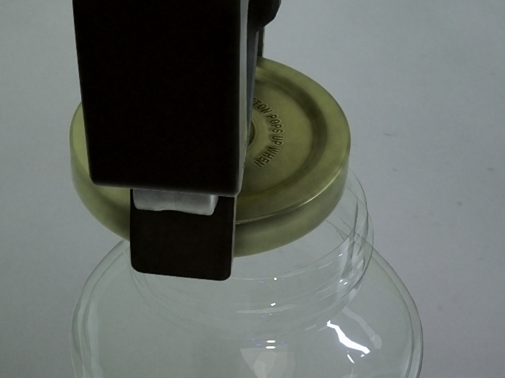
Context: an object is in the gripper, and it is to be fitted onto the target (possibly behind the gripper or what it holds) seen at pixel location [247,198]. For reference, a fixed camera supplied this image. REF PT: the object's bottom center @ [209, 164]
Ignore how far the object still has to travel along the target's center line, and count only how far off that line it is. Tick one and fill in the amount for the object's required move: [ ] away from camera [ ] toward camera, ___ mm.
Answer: Toward camera, 2.1 mm
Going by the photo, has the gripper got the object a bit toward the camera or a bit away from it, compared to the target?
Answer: A bit away from the camera, 2.1 mm.
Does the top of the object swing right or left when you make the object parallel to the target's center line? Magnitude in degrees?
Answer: Left, 1°
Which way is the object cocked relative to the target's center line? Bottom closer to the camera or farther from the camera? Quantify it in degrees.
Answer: Farther, 1°
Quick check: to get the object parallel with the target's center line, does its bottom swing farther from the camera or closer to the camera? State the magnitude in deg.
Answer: Closer, 1°
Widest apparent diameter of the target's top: 236 px
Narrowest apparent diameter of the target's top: 152 px
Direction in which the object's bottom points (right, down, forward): [-0.01, 0.80, 0.61]
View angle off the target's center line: 50°
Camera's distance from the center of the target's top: 32.7 cm
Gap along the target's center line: 8.8 mm
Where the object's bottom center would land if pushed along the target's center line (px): [209, 192]
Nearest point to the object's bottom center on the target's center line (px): [248, 170]
